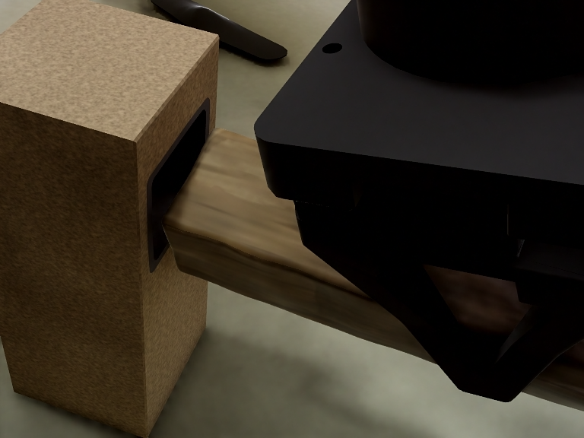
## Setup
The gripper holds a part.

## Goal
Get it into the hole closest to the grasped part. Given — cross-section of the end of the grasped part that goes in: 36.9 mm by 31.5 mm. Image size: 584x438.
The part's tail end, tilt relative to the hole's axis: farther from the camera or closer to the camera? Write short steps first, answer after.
If it were straight, the part would be seen about 74° from end-on
It's seen about 70° from end-on
Its tail end leans 74 - 70 = 4° closer to the camera, so its leading end points farther from the camera
Answer: Closer
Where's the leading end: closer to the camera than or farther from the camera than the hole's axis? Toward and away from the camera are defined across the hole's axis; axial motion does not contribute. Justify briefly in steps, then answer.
Leading end at (193, 198), hole at (180, 184)
Gap along the axis ≈ 6.3 mm
Pushed straight in, it lands at (174, 192)
Its miss has a component of 3.3 px closer to the camera
Scale that way ≈ 1.01 px/mm
Offset = 3.3 / 1.01 = 3.3 mm
Answer: Closer
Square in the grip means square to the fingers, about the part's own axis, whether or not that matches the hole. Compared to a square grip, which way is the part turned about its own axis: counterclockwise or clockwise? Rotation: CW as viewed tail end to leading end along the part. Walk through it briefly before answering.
Across its leading end, its midline runs from (166, 248) to (219, 152)
Square in the fingers, that would run from (164, 240) to (219, 161)
So it's rolled about 13° counterclockwise
Answer: Counterclockwise
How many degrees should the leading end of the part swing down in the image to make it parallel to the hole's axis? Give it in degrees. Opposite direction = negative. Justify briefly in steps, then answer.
Leading end at (193, 198)
50 mm back along its center line: (352, 253)
If it were straight, that would be at (355, 247)
The difference has a component of 6.2 px down in the image
At about 3.51 px/mm, that's 6.2 / 3.51 = 1.8 mm
Its tail end leans asin(1.8 / 50) = 2° that way, so its leading end points up in the image
Answer: 2
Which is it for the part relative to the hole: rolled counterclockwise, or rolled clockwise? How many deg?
Counterclockwise, 18 degrees
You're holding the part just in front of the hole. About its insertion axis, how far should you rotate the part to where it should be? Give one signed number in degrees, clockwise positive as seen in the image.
+18°
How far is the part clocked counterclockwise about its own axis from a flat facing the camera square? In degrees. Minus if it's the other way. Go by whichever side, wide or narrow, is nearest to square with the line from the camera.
-27
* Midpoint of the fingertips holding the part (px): (504, 337)
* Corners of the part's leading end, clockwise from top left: (213, 122), (224, 180), (174, 272), (156, 221)
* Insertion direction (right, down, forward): [-0.95, -0.28, 0.15]
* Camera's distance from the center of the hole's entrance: 23.8 cm
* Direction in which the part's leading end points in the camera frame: [-0.93, -0.31, 0.21]
